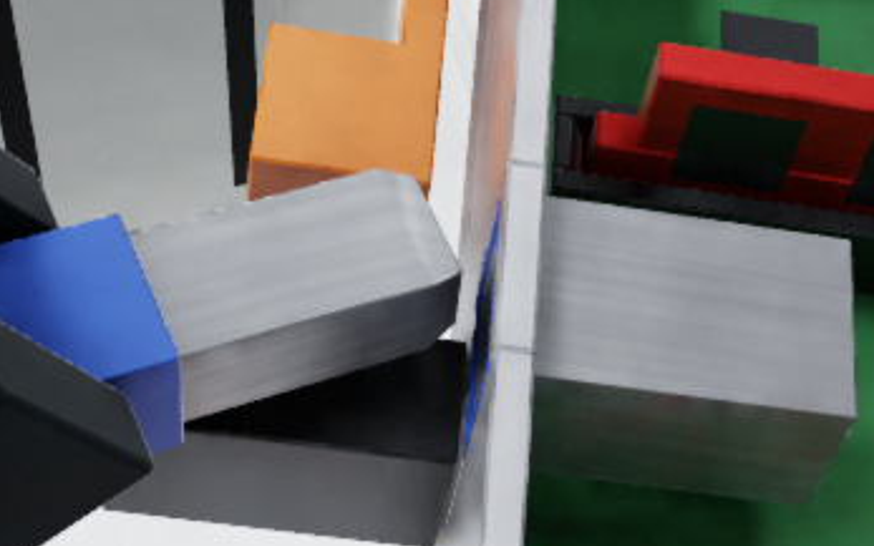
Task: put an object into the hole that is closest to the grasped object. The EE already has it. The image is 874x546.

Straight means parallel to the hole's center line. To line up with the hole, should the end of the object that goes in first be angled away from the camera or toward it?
toward

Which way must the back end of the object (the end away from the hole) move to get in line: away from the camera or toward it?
Away from the camera

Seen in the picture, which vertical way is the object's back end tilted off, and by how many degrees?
Down, 23°

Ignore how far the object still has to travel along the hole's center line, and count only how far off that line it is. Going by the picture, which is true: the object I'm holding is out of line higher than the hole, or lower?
higher
